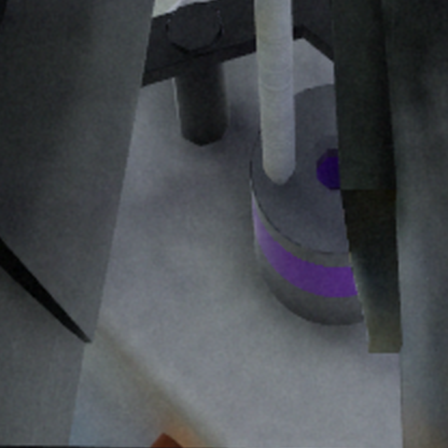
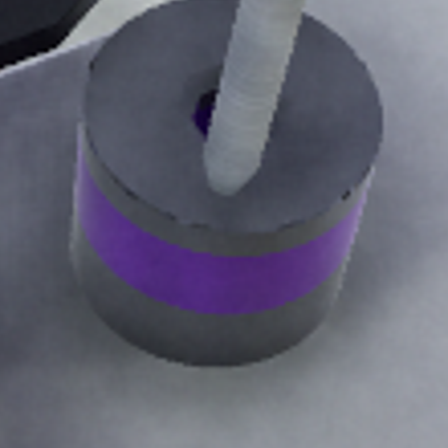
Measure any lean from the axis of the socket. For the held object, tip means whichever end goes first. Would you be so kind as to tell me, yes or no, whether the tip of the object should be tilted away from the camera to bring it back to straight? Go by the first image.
No
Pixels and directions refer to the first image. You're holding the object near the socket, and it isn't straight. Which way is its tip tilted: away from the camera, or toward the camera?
away
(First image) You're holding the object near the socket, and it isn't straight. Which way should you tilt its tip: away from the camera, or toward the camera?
toward
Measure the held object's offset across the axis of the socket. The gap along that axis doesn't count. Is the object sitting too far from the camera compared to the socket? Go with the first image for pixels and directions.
No
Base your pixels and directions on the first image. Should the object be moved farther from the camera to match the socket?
Yes
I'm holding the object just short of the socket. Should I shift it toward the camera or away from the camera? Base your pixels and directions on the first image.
I should shift it away from the camera.
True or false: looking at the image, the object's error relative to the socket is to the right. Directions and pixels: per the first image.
False
